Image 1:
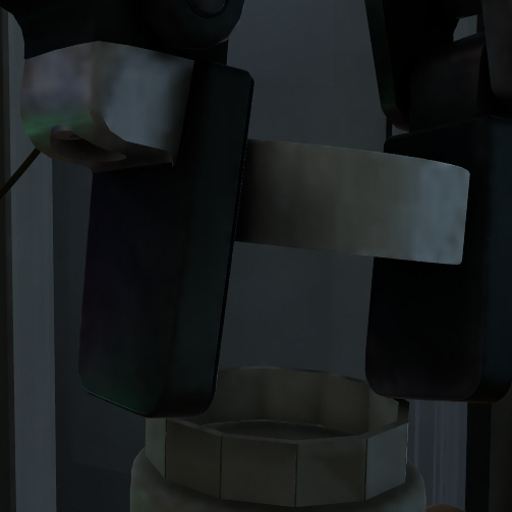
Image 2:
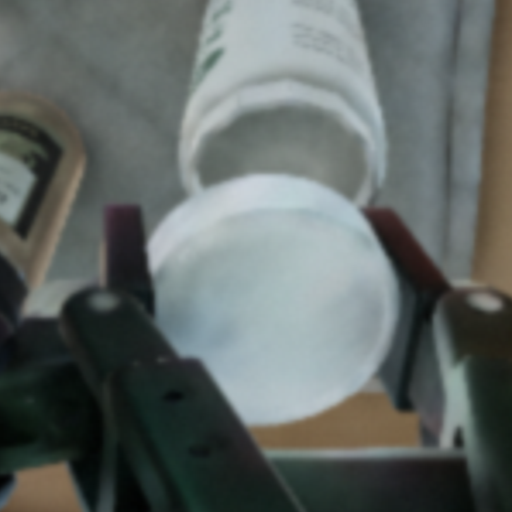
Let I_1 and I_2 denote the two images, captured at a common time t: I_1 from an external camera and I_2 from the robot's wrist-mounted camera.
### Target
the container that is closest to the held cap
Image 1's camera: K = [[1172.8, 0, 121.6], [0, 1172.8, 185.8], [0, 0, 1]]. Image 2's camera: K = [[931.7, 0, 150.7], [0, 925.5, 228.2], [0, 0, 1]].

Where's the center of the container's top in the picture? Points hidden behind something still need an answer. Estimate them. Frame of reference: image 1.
(277, 400)
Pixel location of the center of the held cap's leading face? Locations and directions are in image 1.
(294, 246)
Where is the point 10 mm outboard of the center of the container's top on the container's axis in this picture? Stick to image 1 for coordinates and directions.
(279, 329)
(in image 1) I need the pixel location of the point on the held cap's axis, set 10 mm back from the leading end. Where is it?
(302, 169)
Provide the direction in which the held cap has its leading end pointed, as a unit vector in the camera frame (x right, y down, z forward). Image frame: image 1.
[-0.11, 0.99, -0.03]
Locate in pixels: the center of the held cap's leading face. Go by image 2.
(259, 284)
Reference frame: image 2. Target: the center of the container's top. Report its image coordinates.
(280, 186)
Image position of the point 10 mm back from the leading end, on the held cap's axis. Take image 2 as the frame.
(269, 317)
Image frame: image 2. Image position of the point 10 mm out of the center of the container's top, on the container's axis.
(281, 214)
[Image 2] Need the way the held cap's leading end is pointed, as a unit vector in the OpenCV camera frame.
[-0.05, -0.47, 0.88]
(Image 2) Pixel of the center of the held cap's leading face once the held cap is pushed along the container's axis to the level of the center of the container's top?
(260, 216)
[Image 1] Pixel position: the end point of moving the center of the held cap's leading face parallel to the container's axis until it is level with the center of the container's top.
(289, 417)
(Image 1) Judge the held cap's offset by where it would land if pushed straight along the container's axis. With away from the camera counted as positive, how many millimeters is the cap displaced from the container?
-7.4 mm
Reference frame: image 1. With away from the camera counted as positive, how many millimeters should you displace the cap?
7.4 mm
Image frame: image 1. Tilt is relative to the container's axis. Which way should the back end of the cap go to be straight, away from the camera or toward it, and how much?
Toward the camera, 9 degrees.
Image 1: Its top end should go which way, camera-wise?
Toward the camera.
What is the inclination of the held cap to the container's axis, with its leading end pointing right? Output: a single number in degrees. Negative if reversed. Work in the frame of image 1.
-4
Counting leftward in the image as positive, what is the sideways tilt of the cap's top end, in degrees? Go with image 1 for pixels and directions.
-4°
